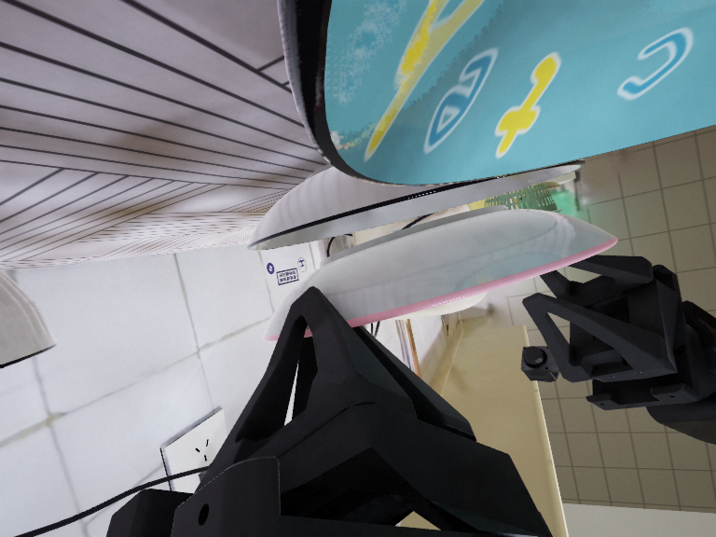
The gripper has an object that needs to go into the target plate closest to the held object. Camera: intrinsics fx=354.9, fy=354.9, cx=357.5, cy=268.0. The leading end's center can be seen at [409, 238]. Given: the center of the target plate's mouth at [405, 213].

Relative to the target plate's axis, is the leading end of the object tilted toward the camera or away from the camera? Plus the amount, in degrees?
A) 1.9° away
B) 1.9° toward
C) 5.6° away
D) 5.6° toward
C

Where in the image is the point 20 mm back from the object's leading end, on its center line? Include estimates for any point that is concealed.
[418, 269]

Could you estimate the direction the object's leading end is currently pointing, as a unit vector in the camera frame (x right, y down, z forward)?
[-0.28, -0.96, 0.04]

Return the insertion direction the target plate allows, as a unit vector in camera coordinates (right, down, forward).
[-0.23, -0.97, -0.07]

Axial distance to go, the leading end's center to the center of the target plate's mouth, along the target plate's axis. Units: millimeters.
15.4 mm

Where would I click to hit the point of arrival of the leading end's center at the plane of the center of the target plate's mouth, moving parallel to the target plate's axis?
[403, 213]

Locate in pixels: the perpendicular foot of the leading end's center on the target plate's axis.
[410, 237]

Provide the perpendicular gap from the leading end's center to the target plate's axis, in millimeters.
9.3

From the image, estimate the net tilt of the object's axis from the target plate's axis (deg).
6.8
